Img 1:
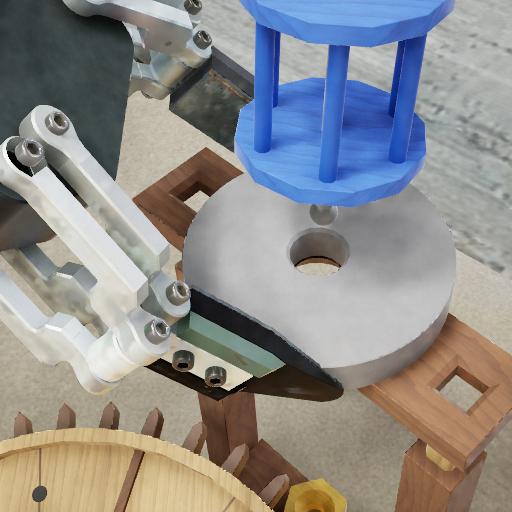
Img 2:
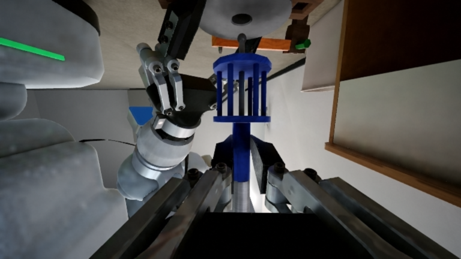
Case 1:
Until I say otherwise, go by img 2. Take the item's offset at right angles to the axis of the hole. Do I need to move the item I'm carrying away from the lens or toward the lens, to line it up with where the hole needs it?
I need to move it away from the lens.
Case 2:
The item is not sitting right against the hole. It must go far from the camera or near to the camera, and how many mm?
Far from the camera, by 1.6 mm.
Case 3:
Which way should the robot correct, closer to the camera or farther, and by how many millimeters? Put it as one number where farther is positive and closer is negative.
+1.6 mm
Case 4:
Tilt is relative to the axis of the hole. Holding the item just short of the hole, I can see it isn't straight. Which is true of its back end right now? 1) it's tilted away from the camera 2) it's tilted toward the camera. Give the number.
2
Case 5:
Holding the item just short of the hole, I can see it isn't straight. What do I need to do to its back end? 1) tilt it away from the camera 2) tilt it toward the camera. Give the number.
1
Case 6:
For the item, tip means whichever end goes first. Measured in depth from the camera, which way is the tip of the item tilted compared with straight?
Away from the camera
